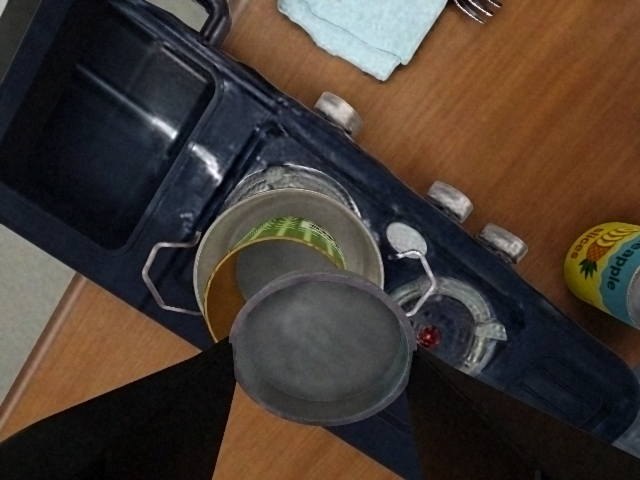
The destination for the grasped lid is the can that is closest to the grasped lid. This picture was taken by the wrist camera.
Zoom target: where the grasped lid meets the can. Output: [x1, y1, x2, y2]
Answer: [170, 100, 550, 480]
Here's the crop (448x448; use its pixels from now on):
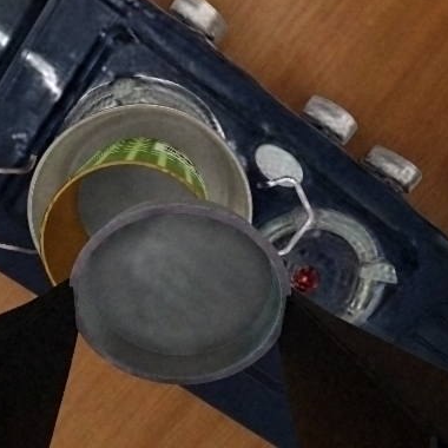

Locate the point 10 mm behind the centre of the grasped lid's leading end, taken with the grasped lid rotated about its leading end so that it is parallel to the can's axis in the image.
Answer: (179, 298)

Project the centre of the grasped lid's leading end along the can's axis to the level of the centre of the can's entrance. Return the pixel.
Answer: (179, 258)

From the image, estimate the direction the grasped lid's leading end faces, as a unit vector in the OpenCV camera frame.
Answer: [0.02, -0.36, 0.93]

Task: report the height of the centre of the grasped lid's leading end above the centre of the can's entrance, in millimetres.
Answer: 15.2

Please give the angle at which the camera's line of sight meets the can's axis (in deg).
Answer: 26

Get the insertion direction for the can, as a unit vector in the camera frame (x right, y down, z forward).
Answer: [0.00, -0.22, 0.98]

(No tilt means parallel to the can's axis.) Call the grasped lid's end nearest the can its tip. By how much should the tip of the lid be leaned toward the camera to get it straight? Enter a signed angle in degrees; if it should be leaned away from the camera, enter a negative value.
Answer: -8°

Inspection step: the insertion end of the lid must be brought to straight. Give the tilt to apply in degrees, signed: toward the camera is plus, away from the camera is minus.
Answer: -8°

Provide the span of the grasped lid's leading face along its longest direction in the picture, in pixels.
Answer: 188

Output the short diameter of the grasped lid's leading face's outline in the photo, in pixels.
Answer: 155

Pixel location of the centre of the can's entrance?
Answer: (129, 247)

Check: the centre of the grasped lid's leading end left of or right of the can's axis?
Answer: right

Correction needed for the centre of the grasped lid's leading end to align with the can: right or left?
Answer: left

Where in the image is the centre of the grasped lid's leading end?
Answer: (179, 280)

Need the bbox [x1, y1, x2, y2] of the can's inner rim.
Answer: [43, 164, 215, 324]

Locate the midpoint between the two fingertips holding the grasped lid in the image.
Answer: (182, 297)

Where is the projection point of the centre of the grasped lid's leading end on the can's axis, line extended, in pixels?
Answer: (123, 269)

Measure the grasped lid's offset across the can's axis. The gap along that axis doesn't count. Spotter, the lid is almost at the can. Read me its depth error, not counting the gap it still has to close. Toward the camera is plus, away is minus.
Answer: -1.4 mm
